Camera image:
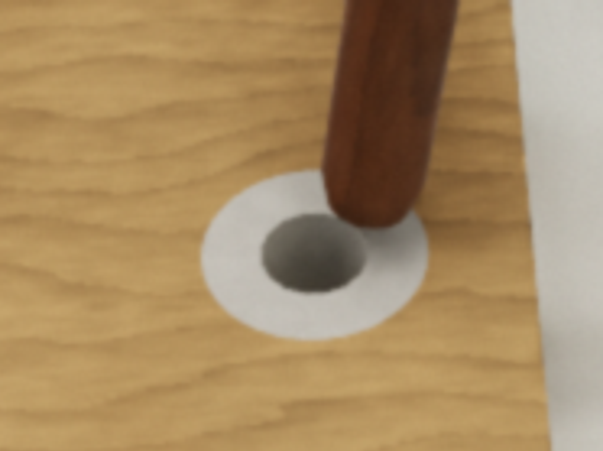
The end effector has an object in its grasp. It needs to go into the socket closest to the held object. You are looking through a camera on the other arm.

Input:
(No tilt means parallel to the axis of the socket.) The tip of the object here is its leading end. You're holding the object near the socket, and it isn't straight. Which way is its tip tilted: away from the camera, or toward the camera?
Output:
toward
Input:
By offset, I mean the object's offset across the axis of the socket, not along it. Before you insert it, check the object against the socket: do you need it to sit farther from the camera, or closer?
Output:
Closer
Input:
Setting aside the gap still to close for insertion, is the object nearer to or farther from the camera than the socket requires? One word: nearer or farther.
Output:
farther
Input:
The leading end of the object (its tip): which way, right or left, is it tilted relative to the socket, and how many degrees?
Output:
Left, 8°
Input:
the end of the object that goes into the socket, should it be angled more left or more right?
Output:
right
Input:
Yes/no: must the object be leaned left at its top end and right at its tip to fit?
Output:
yes
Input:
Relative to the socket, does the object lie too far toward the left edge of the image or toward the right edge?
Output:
It lies too far toward the right edge.
